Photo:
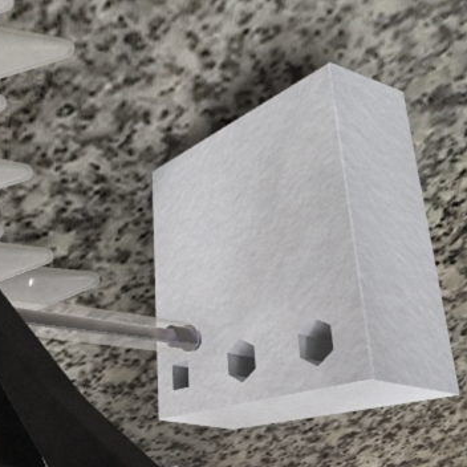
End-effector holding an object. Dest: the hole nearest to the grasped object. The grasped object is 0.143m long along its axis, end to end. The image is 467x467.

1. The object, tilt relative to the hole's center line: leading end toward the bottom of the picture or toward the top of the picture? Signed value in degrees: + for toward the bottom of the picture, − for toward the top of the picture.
-2

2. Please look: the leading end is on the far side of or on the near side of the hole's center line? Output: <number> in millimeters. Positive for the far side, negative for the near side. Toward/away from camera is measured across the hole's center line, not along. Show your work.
Leading end at (193, 339), hole at (241, 360)
Gap along the axis ≈ 13.8 mm
Pushed straight in, it lands at (235, 346)
Its miss has a component of 7.3 px to the far side
Scale that way ≈ 2.63 px/mm
Offset = 7.3 / 2.63 = 2.8 mm
Final answer: 2.8

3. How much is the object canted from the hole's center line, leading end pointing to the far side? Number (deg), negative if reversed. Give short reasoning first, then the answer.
If it were straight, the object would be seen about 52° from end-on
It's seen about 43° from end-on
Its rear end leans 52 - 43 = 9° to the near side, so its leading end points to the far side
Final answer: 9
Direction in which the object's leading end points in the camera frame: [0.79, 0.21, 0.57]
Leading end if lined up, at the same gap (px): (198, 352)
